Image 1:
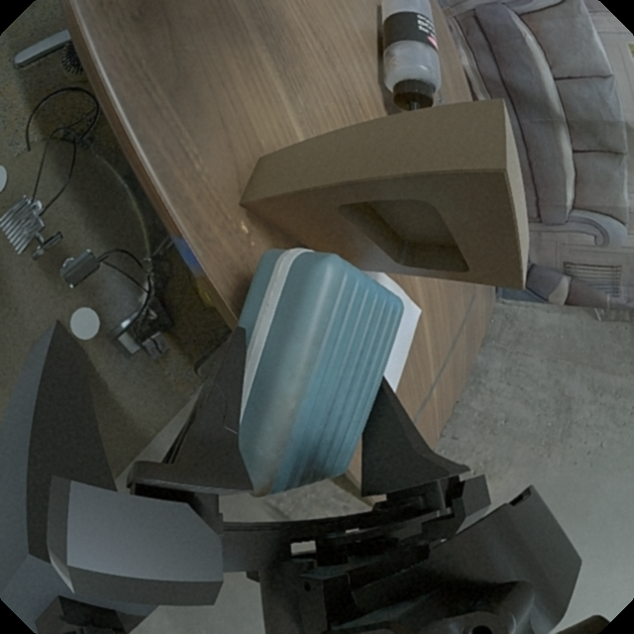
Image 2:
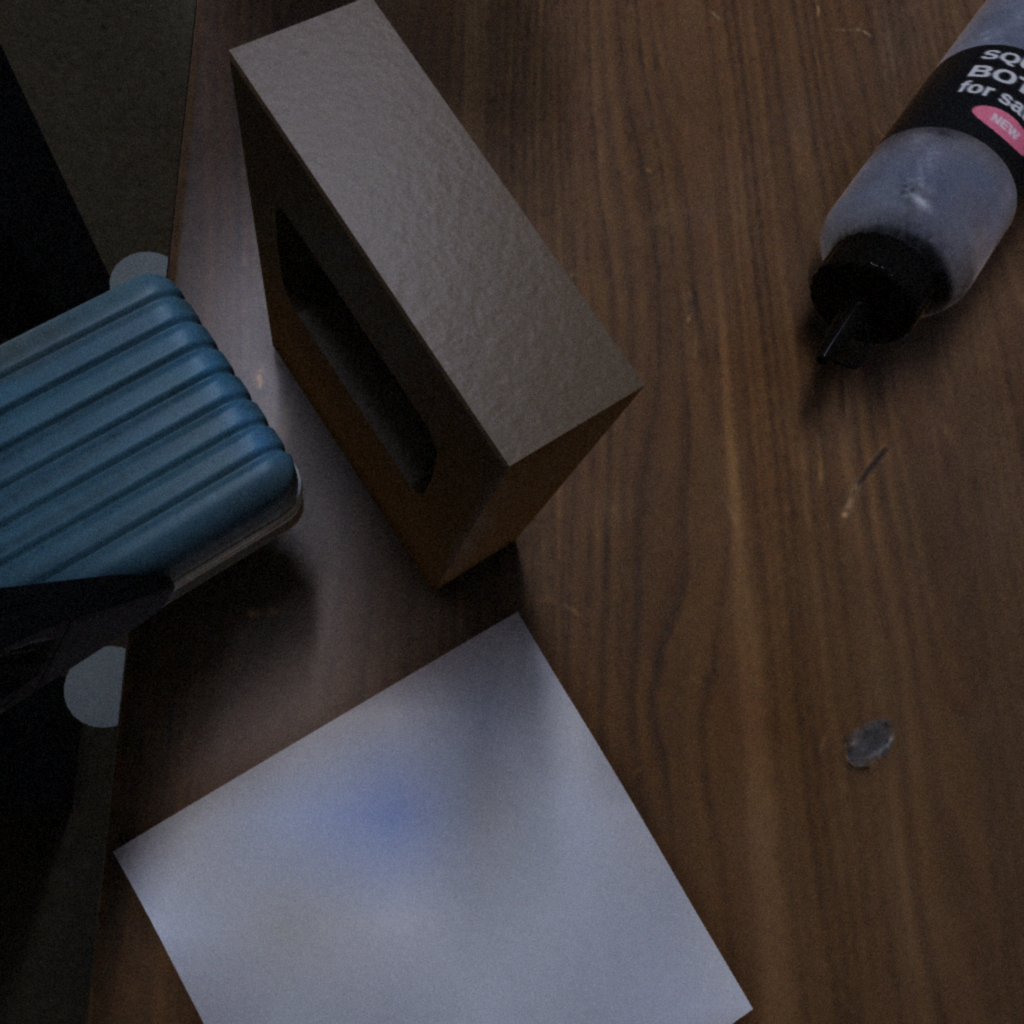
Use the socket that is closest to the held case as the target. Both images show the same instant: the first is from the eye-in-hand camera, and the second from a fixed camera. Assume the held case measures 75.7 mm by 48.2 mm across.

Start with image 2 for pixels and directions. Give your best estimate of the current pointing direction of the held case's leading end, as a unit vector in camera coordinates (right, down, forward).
[0.81, -0.53, 0.26]
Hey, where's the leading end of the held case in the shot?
(247, 393)
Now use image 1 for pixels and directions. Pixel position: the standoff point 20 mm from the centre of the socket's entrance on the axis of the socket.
(402, 277)
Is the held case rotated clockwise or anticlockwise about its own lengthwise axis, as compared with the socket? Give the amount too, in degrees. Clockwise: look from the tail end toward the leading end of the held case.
1° clockwise
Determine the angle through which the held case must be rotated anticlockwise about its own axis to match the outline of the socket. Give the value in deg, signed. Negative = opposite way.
1
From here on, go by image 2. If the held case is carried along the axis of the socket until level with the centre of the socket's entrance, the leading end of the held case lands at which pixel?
(323, 354)
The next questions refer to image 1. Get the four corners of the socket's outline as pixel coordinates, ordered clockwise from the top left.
(330, 204), (429, 197), (472, 274), (400, 266)
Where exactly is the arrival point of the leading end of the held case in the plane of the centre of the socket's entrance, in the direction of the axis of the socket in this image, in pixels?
(355, 227)
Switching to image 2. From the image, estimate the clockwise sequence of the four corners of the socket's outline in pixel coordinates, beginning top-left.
(271, 191), (442, 448), (422, 504), (282, 291)
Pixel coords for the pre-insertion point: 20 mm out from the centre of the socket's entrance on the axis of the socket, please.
(286, 395)
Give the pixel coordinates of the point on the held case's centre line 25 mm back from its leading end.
(168, 437)
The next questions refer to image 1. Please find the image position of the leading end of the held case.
(342, 270)
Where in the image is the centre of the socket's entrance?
(411, 241)
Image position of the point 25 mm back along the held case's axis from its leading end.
(327, 317)
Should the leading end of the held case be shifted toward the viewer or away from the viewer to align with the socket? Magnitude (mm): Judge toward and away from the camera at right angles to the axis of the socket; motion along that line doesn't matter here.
2 mm toward
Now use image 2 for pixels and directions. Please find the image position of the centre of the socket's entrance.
(353, 360)
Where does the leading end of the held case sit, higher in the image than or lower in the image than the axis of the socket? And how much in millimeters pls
5 mm higher
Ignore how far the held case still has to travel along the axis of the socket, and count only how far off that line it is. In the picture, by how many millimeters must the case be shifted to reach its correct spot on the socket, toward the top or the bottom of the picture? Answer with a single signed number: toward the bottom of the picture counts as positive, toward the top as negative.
+5 mm
